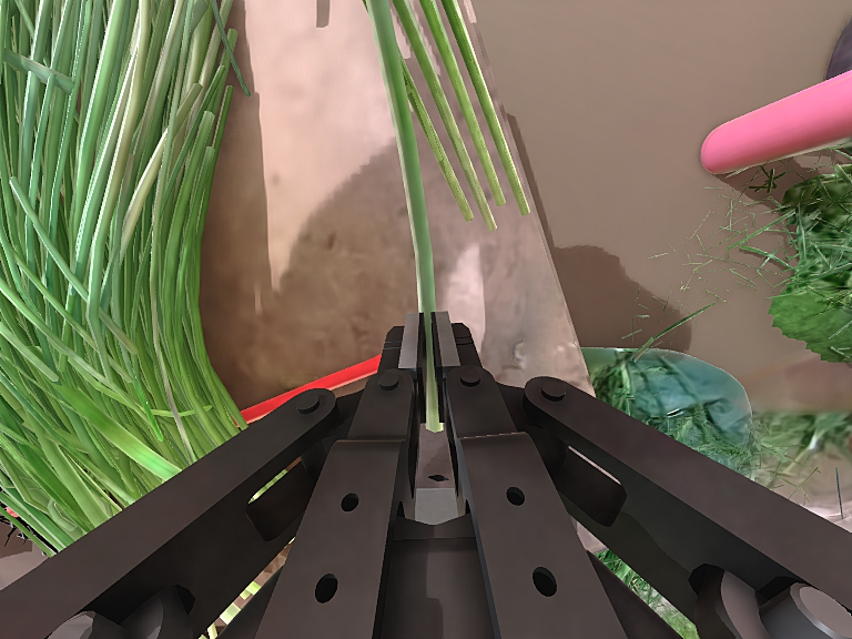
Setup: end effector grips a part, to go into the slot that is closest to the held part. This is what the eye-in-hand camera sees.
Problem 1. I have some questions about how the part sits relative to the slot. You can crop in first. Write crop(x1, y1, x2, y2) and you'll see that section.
crop(360, 360, 490, 490)
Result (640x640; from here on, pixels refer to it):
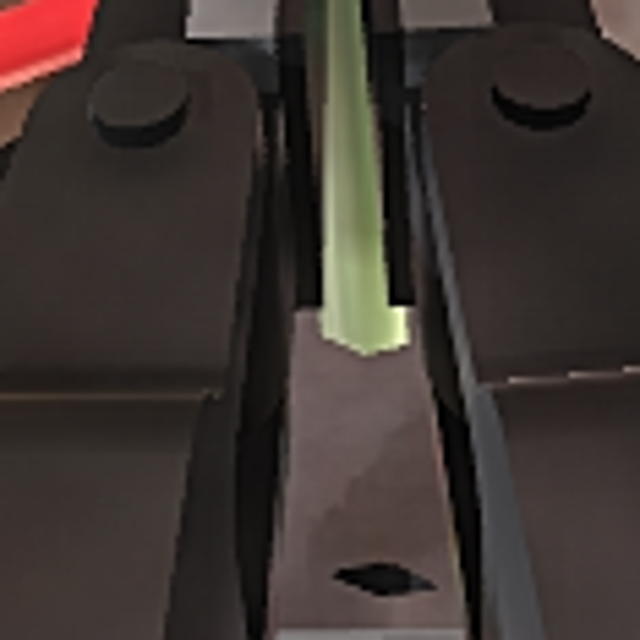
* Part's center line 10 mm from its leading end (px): (355, 261)

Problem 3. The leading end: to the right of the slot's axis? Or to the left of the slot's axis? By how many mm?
2 mm right

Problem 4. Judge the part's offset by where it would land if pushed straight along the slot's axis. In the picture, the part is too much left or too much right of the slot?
Too much right
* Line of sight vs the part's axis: 54°

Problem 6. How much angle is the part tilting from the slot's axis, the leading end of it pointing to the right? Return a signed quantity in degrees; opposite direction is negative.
1
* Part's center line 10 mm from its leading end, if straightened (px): (357, 261)
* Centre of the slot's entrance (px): (384, 578)

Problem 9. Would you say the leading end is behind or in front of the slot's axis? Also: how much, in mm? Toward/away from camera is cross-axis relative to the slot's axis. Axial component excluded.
0 mm

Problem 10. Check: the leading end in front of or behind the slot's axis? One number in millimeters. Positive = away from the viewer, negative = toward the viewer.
0
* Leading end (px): (372, 355)
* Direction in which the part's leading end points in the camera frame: [0.16, 0.96, 0.23]
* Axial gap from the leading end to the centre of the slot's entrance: 25 mm
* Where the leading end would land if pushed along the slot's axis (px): (406, 572)
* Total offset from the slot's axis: 2 mm
